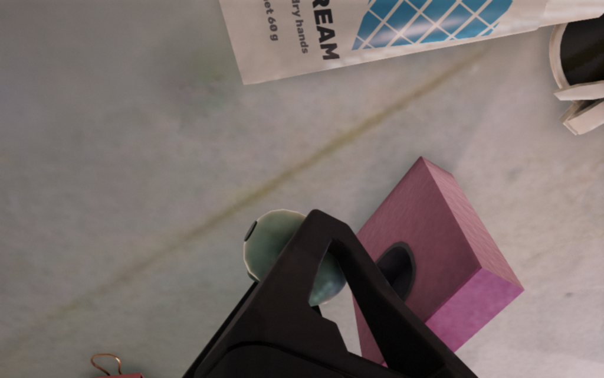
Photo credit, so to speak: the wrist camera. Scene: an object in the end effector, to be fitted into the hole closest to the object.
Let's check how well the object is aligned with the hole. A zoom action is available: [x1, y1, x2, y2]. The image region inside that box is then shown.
[220, 118, 480, 378]
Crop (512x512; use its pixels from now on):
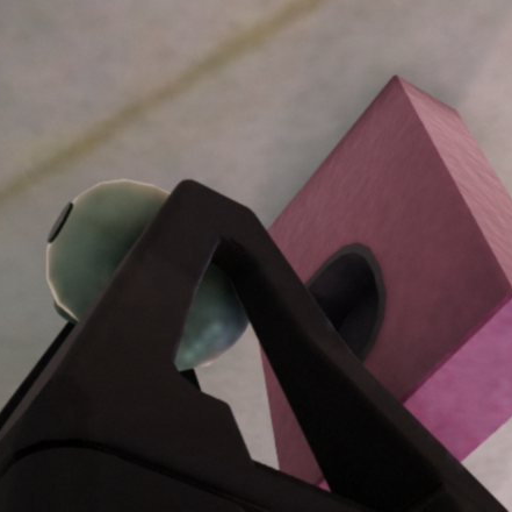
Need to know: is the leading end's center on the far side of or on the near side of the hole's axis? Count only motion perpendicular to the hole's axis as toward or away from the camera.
Near side
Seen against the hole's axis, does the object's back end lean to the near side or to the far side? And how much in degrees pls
Far side, 6.2 degrees
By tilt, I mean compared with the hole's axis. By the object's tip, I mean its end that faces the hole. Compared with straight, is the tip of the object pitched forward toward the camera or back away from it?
The tip is pitched forward toward the camera.
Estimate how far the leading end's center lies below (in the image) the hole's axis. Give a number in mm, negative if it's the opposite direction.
7.1
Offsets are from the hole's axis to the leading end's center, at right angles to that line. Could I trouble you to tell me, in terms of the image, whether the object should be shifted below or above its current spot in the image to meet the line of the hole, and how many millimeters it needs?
Above, 7.1 mm
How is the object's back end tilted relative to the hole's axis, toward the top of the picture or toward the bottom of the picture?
Up
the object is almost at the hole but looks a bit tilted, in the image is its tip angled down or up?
its tip is angled down.
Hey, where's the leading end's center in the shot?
(240, 325)
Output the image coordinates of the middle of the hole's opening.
(329, 322)
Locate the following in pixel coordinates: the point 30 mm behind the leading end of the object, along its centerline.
(90, 239)
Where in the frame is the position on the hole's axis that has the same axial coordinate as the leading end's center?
(231, 276)
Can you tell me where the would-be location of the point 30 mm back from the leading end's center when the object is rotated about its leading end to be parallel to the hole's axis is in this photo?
(87, 254)
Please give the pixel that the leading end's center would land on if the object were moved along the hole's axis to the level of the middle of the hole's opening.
(345, 373)
